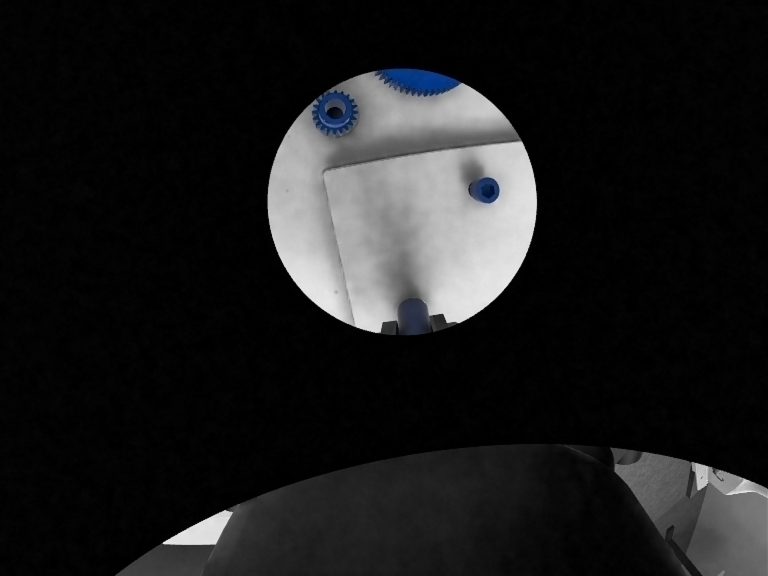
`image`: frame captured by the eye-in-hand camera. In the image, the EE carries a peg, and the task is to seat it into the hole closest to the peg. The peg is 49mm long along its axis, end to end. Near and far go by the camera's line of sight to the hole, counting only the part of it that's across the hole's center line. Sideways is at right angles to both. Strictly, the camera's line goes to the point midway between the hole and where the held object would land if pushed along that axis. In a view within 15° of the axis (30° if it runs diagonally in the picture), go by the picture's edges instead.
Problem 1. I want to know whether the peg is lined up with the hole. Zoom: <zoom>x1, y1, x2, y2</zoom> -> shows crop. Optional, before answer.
<zoom>360, 260, 460, 360</zoom>
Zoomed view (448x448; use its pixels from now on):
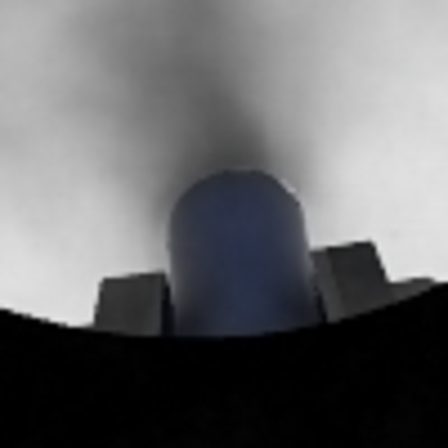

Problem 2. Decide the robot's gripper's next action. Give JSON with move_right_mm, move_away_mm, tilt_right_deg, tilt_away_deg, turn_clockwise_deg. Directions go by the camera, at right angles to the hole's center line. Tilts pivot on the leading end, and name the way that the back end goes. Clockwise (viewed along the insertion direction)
{"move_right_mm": -0.3, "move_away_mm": 2.1, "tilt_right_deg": 12, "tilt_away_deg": -4, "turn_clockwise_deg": 0}
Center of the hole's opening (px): (237, 236)
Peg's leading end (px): (236, 229)
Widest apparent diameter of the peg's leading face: 138 px
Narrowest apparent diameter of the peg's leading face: 118 px
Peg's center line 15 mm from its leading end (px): (244, 299)
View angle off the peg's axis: 31°
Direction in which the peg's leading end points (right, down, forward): [0.01, -0.45, 0.89]
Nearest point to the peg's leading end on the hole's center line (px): (242, 244)
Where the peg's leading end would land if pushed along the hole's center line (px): (231, 221)
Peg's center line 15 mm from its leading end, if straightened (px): (266, 278)
